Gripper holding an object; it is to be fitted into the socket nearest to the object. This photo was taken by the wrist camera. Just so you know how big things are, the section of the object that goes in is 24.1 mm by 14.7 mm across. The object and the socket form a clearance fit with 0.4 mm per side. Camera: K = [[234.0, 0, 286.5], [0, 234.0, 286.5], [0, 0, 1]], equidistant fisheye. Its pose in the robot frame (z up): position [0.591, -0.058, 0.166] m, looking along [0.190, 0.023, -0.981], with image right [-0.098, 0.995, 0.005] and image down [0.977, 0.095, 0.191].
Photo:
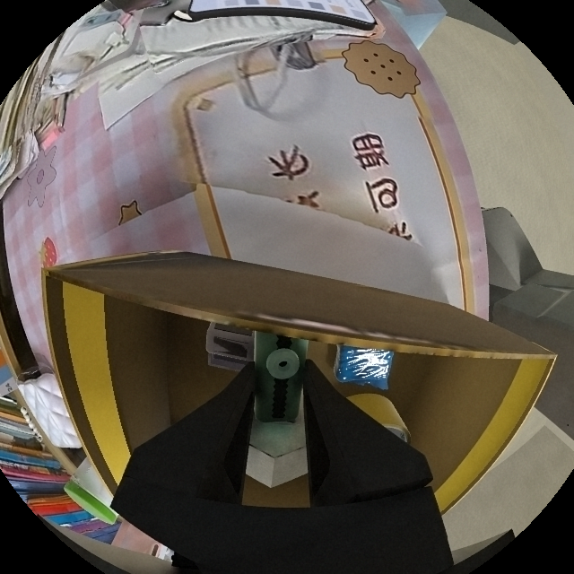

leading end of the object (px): [275, 416]
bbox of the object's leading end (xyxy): [256, 409, 294, 424]
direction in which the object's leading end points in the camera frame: [-0.08, 0.98, 0.18]
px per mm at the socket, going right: 1.7
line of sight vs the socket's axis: 48°
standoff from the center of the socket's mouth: 0 mm
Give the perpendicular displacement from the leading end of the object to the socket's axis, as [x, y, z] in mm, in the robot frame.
[0.0, 0.5, -2.8]
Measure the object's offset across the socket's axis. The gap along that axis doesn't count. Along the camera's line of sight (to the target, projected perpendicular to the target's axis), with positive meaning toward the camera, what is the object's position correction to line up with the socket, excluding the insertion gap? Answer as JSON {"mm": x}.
{"mm": -3}
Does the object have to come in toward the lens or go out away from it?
out
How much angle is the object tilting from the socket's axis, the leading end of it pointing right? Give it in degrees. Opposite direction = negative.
1
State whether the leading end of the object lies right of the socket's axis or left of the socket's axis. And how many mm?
0 mm
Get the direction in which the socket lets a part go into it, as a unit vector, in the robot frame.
[1.00, 0.00, 0.00]
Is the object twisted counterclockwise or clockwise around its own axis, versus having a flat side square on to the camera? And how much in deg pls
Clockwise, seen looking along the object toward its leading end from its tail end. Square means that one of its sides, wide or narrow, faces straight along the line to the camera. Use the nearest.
counterclockwise, 12°
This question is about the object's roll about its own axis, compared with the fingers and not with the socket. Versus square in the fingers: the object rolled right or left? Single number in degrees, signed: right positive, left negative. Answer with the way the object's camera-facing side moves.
11
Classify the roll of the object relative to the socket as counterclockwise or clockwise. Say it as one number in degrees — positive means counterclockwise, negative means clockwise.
11
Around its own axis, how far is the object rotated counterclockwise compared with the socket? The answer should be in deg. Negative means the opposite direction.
11
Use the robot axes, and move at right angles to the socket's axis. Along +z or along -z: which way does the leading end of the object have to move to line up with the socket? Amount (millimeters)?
-z, 3 mm
